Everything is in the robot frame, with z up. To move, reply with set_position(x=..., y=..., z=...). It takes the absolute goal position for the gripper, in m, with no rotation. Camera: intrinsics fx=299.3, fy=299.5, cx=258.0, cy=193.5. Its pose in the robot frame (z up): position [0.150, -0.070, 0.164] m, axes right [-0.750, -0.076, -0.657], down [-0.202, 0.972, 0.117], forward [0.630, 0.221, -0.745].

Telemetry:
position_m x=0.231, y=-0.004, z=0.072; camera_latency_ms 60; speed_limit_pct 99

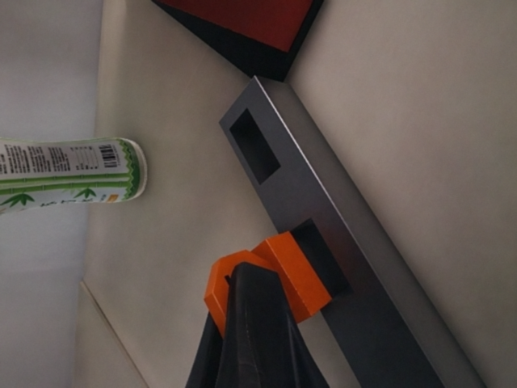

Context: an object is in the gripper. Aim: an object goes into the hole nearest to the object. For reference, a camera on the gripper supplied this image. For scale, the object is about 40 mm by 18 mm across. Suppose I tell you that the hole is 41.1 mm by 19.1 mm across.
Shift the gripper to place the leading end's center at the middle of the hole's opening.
set_position(x=0.222, y=-0.013, z=0.070)
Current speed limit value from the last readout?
99%
